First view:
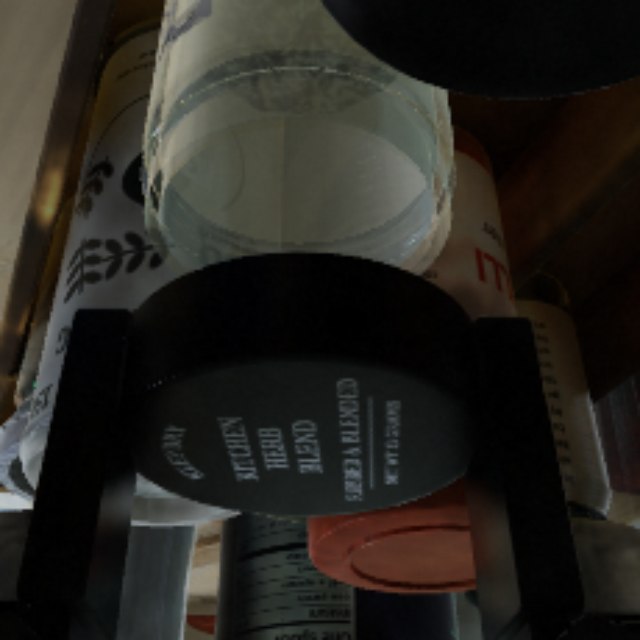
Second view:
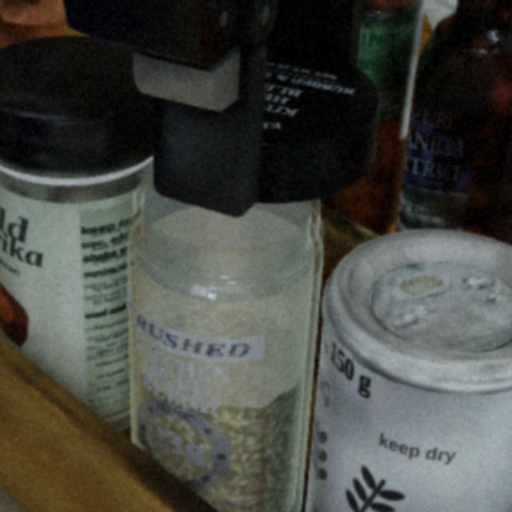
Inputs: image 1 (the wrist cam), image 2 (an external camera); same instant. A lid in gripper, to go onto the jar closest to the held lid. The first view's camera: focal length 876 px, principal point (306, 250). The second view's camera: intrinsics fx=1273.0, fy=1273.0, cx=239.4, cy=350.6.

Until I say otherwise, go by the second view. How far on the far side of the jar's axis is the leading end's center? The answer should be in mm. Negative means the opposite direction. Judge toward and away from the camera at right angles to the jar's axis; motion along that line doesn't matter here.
-3
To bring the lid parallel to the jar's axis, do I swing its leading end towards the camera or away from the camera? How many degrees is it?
0°
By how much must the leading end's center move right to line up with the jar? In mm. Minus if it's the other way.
-8
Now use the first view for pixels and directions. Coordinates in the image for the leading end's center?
(301, 356)
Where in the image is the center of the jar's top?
(297, 227)
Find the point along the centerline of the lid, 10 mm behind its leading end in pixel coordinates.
(300, 421)
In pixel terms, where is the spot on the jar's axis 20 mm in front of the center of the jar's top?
(296, 346)
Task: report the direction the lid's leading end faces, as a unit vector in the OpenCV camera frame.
[0.00, -0.79, 0.61]
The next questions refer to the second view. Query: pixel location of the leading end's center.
(265, 147)
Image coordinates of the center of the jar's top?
(226, 201)
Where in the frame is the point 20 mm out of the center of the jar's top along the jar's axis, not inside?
(229, 123)
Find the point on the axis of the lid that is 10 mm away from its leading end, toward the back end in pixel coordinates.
(267, 106)
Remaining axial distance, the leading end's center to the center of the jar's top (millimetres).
16 mm
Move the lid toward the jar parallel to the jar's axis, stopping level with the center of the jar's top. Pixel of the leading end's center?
(262, 209)
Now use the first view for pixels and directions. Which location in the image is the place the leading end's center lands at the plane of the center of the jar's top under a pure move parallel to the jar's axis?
(302, 264)
